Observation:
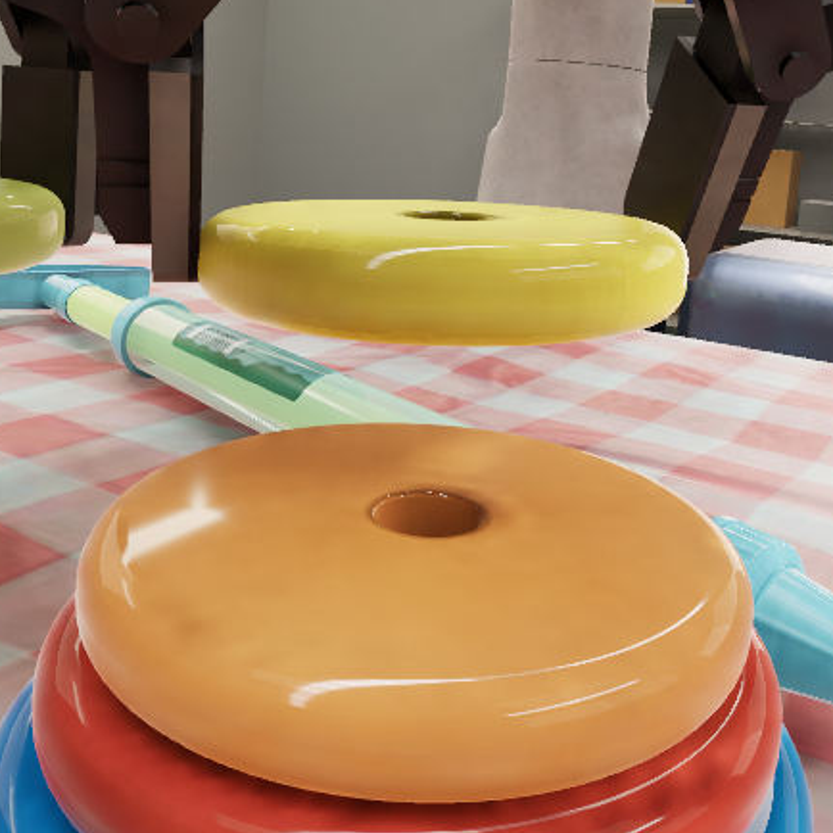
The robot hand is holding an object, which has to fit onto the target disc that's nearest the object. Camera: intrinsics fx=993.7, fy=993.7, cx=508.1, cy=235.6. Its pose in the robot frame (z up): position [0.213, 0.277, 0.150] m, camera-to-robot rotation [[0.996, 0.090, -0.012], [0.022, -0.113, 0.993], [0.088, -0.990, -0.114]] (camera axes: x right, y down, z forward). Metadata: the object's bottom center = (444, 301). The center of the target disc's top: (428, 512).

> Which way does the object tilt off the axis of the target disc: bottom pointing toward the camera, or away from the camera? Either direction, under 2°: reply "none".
none
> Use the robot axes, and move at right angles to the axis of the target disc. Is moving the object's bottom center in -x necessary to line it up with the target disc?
No
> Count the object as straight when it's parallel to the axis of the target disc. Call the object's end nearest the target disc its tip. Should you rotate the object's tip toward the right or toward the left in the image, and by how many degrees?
Toward the left, 3°
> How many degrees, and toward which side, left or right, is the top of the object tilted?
3 degrees, left
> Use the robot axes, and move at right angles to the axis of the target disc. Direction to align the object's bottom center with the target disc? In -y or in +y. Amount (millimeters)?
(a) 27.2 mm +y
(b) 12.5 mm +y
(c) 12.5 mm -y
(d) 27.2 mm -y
d
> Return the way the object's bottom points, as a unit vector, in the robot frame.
[0.05, -0.01, -1.00]
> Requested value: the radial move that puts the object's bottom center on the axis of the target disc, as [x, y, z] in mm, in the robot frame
[2.1, -27.2, 0.0]
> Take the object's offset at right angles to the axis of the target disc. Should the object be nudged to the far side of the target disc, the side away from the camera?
No
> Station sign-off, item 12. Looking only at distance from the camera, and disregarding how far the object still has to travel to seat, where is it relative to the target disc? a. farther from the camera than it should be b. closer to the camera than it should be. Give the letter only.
a
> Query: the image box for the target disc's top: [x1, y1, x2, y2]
[100, 418, 742, 685]
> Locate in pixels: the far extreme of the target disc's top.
(436, 419)
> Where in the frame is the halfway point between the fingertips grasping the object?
(432, 259)
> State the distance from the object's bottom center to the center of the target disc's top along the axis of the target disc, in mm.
24.3
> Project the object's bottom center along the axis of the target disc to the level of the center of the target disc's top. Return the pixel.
(432, 447)
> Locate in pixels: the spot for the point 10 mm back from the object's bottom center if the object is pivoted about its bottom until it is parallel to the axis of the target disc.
(449, 240)
